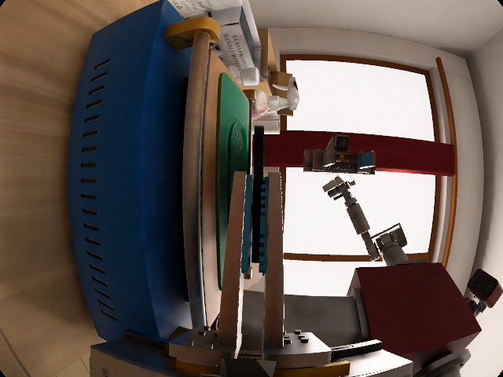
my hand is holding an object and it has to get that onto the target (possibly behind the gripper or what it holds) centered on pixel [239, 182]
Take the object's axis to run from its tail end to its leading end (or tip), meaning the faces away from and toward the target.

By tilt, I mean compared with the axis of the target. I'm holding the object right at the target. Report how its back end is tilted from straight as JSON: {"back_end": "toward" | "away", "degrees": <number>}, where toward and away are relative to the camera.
{"back_end": "away", "degrees": 9}

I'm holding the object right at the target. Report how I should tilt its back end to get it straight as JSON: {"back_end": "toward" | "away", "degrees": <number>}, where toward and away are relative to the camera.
{"back_end": "toward", "degrees": 9}

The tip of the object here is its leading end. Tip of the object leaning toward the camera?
Yes
